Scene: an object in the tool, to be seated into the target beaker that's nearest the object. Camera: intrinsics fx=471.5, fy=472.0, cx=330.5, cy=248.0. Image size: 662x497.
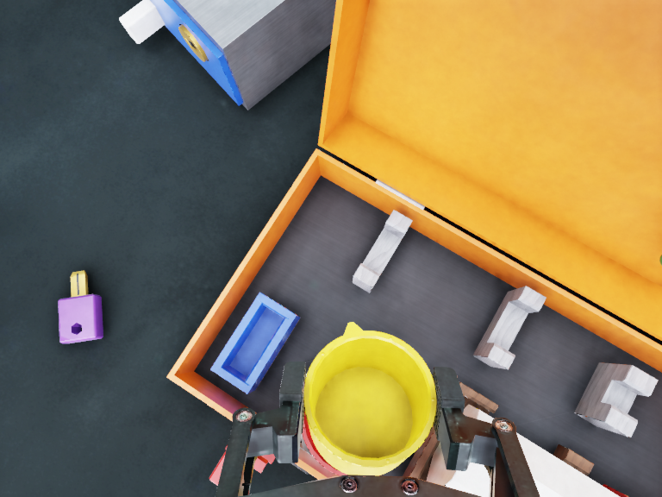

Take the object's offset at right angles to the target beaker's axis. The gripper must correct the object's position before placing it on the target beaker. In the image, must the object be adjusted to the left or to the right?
To the left

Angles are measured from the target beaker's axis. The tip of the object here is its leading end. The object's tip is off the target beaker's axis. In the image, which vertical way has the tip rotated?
Down

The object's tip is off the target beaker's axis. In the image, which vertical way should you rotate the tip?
Up

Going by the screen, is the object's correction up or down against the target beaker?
The correction is down on the screen.

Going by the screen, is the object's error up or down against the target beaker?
The error is up on the screen.

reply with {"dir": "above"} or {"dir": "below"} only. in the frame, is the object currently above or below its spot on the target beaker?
{"dir": "above"}
